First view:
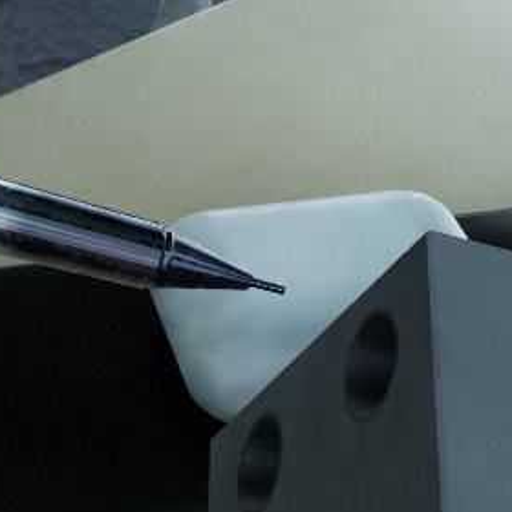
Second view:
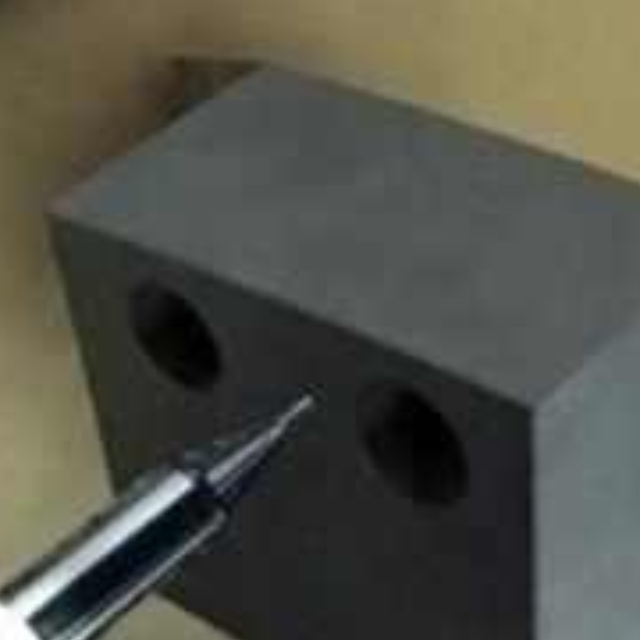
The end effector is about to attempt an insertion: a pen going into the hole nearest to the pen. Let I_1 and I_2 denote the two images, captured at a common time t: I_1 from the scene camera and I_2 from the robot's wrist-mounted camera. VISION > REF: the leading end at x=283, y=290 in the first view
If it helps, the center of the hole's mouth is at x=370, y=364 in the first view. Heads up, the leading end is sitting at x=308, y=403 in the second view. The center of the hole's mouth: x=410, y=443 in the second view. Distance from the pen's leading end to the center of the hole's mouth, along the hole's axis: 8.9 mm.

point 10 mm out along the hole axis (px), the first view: x=285, y=346
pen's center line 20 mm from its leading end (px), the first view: x=110, y=245
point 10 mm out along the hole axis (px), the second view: x=336, y=504
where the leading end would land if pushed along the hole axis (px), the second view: x=375, y=350
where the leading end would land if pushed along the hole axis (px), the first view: x=356, y=306
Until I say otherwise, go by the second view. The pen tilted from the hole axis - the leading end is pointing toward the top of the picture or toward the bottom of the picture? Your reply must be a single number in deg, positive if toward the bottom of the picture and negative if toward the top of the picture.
-1
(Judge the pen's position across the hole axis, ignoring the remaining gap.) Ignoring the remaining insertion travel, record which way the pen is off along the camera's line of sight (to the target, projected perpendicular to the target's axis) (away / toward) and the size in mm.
Toward, 5 mm
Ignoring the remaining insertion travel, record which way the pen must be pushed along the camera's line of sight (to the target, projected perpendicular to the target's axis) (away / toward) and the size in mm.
Away, 5 mm
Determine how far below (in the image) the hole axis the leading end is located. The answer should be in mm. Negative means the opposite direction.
-8
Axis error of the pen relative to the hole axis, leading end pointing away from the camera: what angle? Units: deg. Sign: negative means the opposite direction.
1
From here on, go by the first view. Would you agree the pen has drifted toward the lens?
No
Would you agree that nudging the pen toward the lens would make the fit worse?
No
